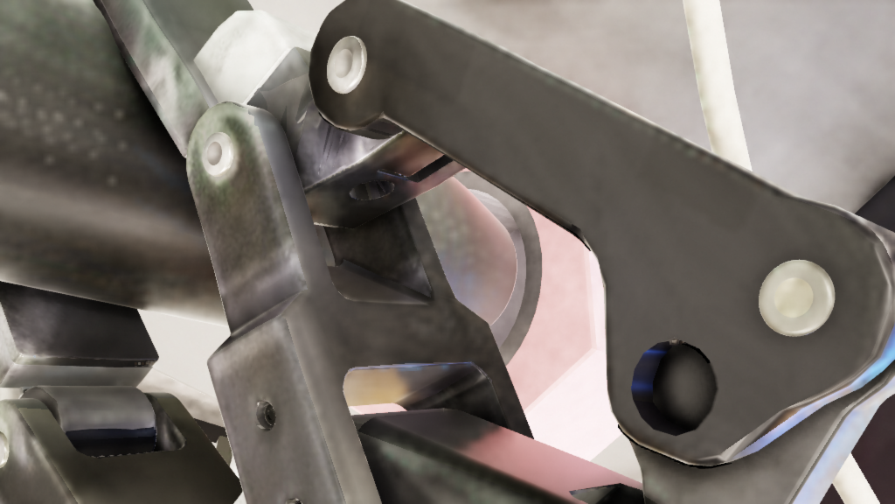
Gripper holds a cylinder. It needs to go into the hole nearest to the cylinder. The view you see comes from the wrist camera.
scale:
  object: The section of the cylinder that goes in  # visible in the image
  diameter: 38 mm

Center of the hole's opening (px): (448, 283)
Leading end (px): (471, 277)
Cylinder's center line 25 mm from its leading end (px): (384, 249)
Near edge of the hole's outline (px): (521, 304)
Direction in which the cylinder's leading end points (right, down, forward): [0.66, 0.22, 0.72]
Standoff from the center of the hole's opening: 4.3 mm
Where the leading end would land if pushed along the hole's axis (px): (485, 281)
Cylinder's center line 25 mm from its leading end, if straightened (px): (383, 251)

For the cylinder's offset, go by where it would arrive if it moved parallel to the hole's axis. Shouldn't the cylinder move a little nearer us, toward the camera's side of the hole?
No

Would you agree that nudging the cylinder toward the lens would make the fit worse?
Yes

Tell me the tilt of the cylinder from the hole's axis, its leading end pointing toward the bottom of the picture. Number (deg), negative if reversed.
+1
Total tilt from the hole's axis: 1°
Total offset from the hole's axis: 10.1 mm
